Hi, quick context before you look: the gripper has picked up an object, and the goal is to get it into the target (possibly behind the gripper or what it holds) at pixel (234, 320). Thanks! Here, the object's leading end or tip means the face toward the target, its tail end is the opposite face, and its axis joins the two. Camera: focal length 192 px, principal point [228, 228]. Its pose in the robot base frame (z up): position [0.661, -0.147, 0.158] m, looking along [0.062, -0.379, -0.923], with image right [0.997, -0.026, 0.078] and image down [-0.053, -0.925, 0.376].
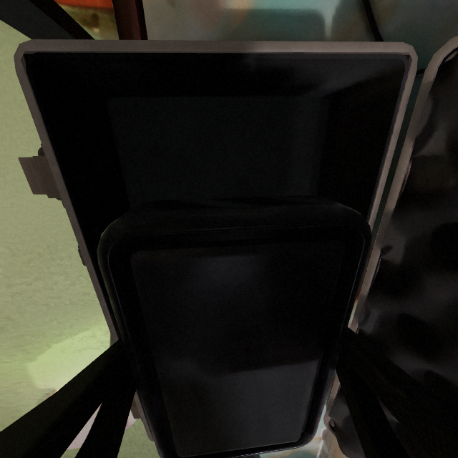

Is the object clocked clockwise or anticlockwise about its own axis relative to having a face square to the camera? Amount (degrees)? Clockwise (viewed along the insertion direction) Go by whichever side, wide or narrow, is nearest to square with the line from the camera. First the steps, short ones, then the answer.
Across its leading end, its midline runs from [148, 344] to [317, 328]
Square to the camera, that would run from [149, 350] to [318, 322]
So it's rolled about 6° clockwise
Final answer: Clockwise, 6°
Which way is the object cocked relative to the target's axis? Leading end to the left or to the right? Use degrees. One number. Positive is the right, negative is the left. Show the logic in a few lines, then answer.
Leading end at [235, 336]
20 mm back along its center line: [241, 378]
If it were straight, that would be at [240, 378]
The difference has a component of 0.7 px to the right
At about 2.37 px/mm, that's 0.7 / 2.37 = 0.3 mm
Its tail end leans asin(0.3 / 20) = 1° that way, so its leading end points to the left
Final answer: -1
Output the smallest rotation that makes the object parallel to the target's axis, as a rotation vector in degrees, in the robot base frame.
[0, -1, 0]
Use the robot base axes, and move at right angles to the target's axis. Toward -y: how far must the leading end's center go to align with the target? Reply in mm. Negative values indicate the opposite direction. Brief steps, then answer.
Move to the right ≈ 0.4 mm, along [1.00, 0.08, 0.00]
Move further from the camera ≈ 7.7 mm, along [0.08, -1.00, 0.00]
y: 0.4 × 0.08 + 7.7 × -1.0 = -7.7 mm
Final answer: 7.7
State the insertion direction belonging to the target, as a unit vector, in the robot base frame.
[0.00, 0.00, -1.00]
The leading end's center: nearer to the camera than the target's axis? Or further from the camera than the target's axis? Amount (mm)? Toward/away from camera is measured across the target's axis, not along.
Nearer, 7.7 mm
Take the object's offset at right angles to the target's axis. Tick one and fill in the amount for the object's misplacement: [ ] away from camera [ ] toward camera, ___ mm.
Toward camera, 7.7 mm
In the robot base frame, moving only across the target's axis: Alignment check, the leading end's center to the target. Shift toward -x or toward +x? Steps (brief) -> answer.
Move to the right ≈ 0.4 mm, along [1.00, 0.08, 0.00]
Move further from the camera ≈ 7.7 mm, along [0.08, -1.00, 0.00]
x: 0.4 × 1.0 + 7.7 × 0.08 = 1.0 mm
Final answer: +x
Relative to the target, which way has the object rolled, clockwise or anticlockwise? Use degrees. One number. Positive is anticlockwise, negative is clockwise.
-1
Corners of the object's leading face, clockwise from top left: [112, 202], [345, 193], [300, 406], [167, 423]
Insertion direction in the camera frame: [-0.08, -0.38, 0.92]
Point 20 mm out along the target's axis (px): [238, 352]
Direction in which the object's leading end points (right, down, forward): [-0.09, -0.37, 0.92]
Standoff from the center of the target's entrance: 16.5 mm
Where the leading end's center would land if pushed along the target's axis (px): [232, 311]
